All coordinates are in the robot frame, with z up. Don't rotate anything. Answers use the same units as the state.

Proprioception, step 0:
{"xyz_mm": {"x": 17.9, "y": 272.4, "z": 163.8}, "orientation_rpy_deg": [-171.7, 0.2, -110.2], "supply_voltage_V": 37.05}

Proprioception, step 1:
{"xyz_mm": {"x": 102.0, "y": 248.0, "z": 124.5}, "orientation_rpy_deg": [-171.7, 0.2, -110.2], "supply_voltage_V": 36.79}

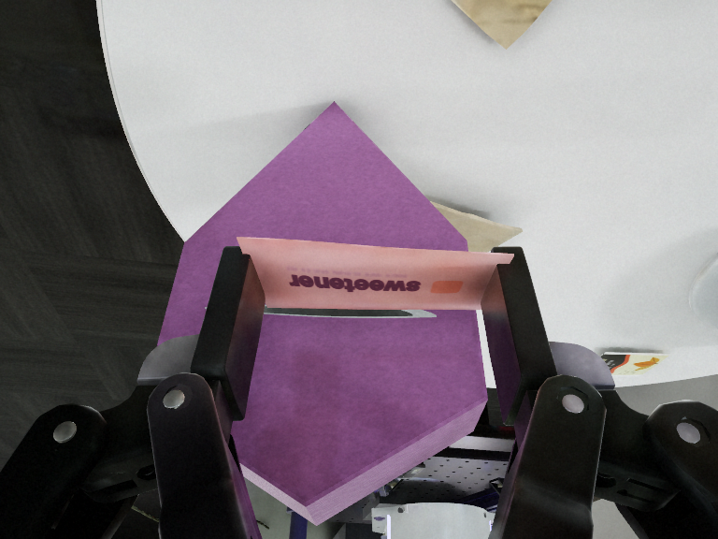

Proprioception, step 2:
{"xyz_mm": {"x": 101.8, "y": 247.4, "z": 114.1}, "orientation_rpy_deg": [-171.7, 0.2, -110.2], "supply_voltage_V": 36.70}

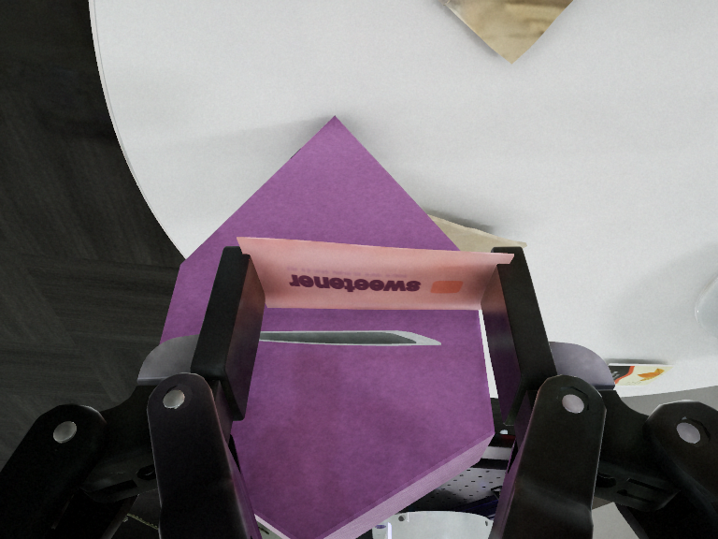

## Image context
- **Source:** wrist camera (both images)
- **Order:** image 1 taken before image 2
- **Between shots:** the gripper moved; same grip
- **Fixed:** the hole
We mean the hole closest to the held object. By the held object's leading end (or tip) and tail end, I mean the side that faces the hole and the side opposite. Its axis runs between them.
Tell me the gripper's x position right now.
101.8 mm

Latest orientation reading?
[-171.7, 0.2, -110.2]
